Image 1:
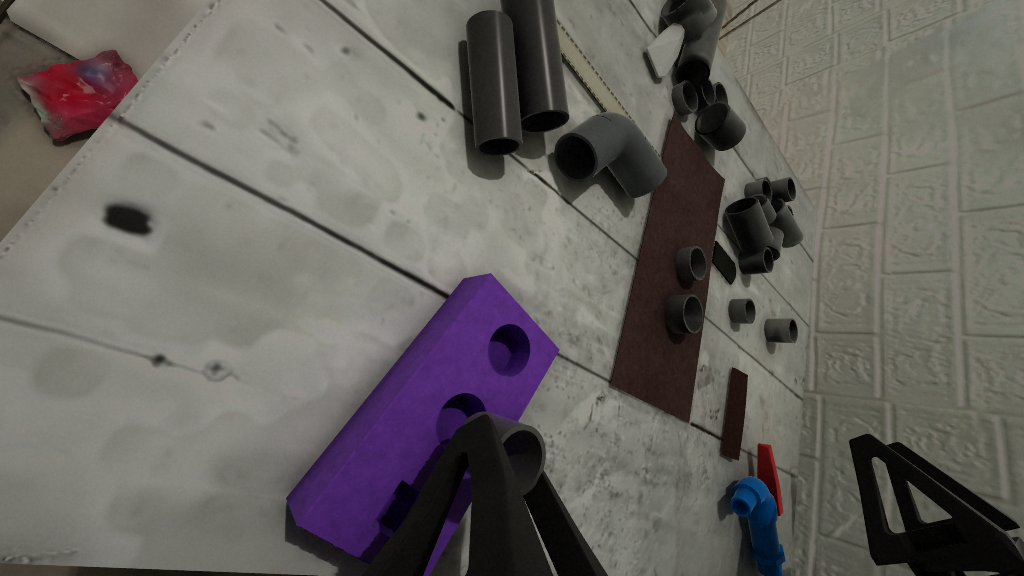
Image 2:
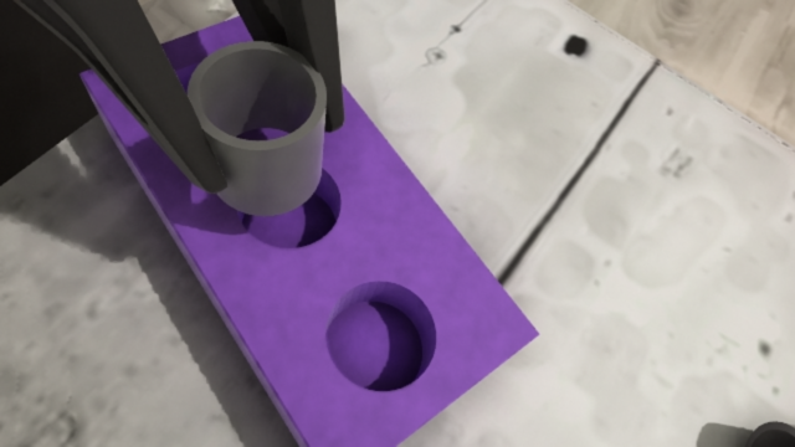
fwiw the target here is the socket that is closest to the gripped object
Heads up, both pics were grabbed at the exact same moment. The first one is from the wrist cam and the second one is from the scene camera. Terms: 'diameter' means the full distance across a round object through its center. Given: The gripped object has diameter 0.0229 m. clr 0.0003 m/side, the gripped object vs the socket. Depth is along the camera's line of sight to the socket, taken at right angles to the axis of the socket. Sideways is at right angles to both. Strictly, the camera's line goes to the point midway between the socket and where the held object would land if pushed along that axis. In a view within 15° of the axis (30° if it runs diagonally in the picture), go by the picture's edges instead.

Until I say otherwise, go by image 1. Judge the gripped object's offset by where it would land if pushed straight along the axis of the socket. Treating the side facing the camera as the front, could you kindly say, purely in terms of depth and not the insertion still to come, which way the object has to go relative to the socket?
Toward the front

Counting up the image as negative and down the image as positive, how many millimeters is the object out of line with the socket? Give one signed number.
+4.1 mm

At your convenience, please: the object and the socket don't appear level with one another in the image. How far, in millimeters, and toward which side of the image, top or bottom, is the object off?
Toward the bottom, 4.1 mm

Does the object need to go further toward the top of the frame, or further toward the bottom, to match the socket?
Further toward the top
